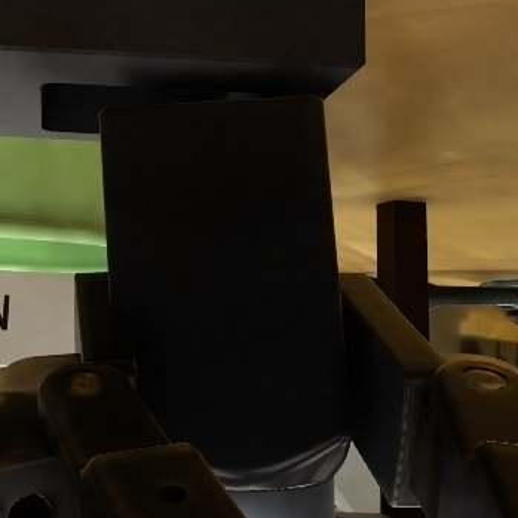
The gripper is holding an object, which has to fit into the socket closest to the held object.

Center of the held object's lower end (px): (209, 119)
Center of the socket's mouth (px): (142, 114)
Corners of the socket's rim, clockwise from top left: (40, 81), (267, 93), (225, 141), (41, 131)
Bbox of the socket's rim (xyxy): [40, 81, 267, 141]
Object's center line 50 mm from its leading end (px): (224, 411)
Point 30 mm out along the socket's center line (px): (136, 269)
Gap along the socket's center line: 4 mm
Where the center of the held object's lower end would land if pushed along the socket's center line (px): (210, 96)
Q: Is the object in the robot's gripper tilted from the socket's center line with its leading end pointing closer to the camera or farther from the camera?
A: Closer
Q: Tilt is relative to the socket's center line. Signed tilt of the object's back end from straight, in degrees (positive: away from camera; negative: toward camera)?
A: +4°
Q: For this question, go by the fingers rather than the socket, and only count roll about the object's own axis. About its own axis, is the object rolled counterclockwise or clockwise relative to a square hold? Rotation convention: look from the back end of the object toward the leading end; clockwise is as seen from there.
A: Counterclockwise
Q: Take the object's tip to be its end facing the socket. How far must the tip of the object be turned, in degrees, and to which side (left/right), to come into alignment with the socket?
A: 4 degrees, right
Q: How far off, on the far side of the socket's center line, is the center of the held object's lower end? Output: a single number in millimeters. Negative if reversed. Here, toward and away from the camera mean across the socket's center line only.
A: -14
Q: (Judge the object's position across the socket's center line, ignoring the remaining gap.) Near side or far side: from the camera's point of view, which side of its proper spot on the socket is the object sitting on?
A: Near side
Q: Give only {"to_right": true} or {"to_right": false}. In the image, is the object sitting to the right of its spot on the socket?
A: {"to_right": true}
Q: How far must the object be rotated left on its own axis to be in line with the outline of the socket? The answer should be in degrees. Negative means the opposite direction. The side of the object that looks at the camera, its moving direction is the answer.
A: -11
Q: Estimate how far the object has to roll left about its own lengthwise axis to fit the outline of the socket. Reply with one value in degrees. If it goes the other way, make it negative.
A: -11
